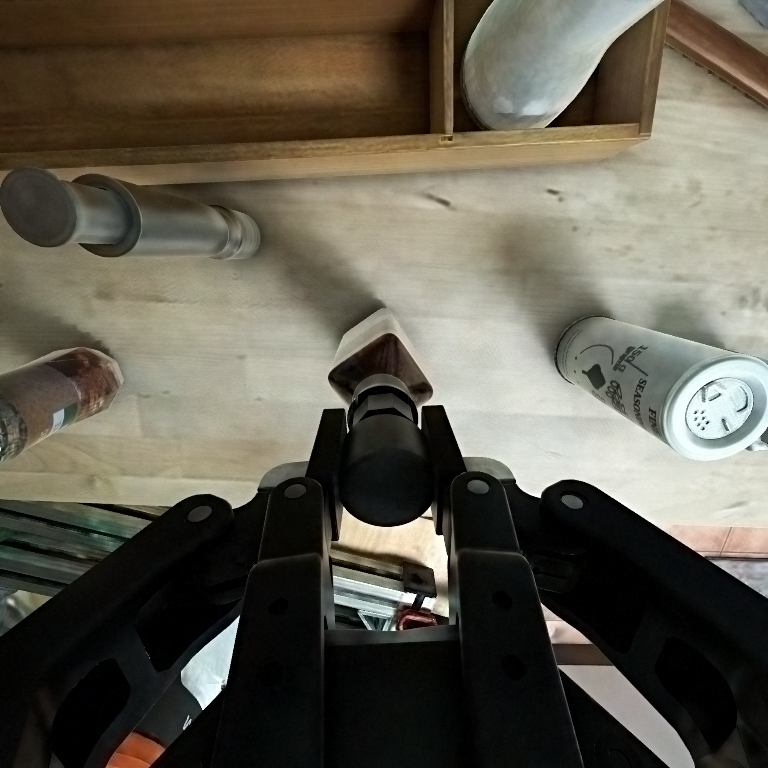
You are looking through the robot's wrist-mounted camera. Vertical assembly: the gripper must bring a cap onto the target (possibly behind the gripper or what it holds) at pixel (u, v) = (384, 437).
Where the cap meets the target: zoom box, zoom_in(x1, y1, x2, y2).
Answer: zoom_in(320, 360, 470, 510)
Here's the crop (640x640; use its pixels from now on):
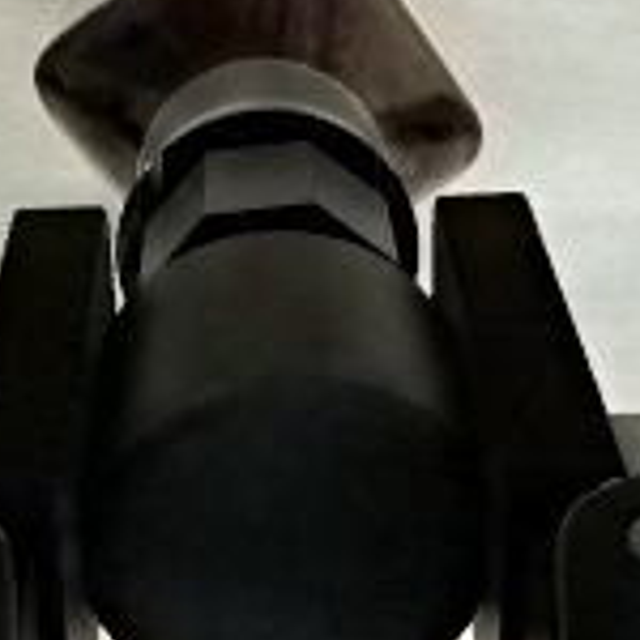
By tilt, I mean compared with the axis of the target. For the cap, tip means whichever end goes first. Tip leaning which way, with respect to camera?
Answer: Toward the camera.
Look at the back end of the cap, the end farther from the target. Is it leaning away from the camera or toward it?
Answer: Away
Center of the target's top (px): [273, 329]
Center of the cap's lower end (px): [279, 389]
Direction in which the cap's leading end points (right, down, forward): [-0.02, -0.44, 0.90]
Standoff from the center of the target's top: 10 mm
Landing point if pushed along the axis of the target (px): [276, 327]
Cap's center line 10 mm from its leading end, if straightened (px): [282, 461]
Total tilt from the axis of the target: 7 deg
